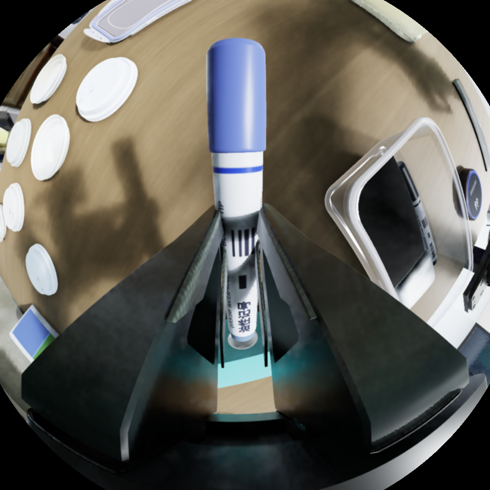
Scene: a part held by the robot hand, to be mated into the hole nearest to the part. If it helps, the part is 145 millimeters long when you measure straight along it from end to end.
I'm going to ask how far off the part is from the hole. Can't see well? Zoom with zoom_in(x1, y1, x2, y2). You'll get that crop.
zoom_in(170, 270, 290, 390)
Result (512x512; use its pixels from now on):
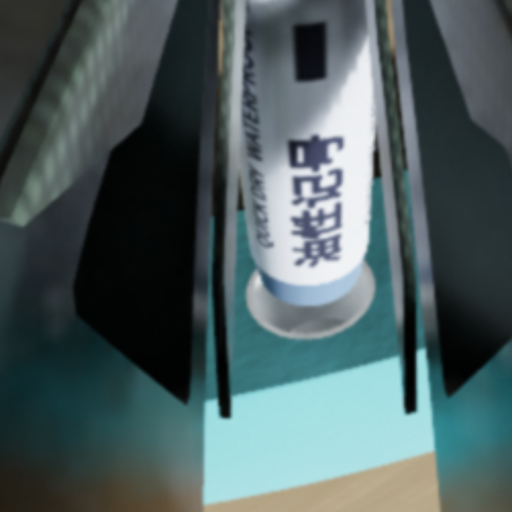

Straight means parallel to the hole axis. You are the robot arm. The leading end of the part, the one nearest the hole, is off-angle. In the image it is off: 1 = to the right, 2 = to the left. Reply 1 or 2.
2

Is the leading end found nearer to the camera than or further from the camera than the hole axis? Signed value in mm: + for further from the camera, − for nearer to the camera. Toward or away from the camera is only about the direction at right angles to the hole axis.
-3.2

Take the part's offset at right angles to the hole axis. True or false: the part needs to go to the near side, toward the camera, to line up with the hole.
False

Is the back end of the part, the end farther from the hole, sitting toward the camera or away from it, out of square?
Toward the camera

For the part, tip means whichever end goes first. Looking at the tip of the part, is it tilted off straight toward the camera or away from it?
Away

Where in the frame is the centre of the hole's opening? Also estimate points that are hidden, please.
(310, 289)

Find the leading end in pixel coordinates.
(309, 270)

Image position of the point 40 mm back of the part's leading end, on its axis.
(302, 89)

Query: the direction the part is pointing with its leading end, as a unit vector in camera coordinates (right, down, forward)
[0.01, 0.85, 0.52]

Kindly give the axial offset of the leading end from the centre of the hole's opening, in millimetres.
10.5 mm

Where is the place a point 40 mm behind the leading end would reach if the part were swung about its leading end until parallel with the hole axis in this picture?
(274, 86)

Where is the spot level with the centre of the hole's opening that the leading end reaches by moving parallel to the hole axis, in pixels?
(316, 304)
